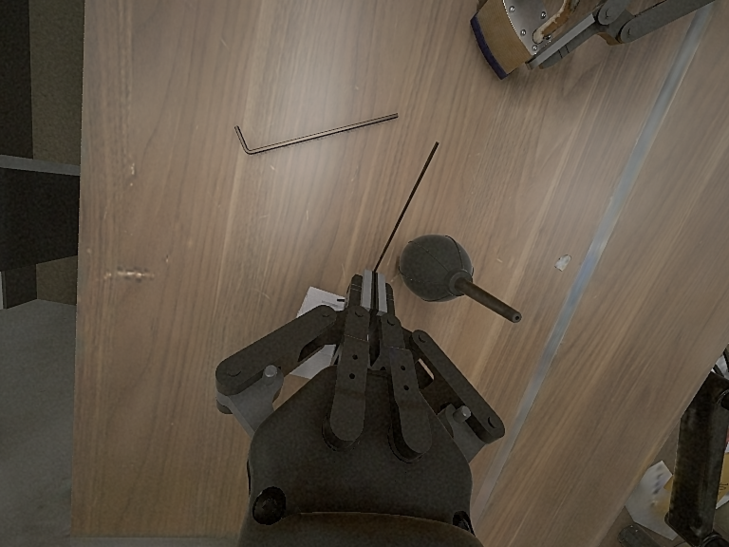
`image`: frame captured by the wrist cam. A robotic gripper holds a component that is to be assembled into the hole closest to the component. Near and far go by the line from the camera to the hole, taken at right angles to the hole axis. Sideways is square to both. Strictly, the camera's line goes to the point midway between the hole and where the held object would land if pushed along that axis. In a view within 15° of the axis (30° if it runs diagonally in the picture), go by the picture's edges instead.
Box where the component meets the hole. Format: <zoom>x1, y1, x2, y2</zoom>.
<zoom>280, 230, 400, 350</zoom>
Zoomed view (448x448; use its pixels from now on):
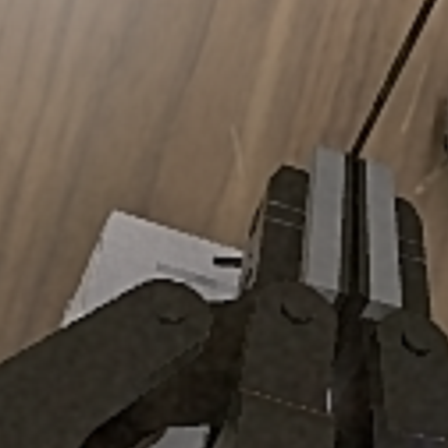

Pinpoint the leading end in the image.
[256, 268]

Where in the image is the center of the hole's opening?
[201, 280]

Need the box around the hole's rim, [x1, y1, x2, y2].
[155, 261, 247, 298]

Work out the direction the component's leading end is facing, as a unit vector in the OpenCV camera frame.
[-0.33, 0.71, 0.62]

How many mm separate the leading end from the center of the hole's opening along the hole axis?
12.3 mm

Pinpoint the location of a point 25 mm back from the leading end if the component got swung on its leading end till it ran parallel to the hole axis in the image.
[304, 192]

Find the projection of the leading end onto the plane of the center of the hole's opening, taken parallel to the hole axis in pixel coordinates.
[235, 301]

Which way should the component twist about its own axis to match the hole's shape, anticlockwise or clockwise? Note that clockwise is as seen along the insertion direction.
clockwise

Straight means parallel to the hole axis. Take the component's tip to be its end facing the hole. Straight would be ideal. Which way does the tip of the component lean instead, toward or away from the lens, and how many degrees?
Toward the lens, 4°

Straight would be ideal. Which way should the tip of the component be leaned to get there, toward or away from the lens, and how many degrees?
Away from the lens, 4°

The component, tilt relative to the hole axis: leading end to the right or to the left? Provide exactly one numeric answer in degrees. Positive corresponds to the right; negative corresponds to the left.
6

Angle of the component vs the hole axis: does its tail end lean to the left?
yes

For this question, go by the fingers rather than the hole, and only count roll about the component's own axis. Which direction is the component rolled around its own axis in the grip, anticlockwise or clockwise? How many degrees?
17° anticlockwise

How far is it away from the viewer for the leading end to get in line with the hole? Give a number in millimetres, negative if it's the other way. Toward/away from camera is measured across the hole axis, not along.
0.2

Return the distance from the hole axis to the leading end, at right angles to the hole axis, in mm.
8.1
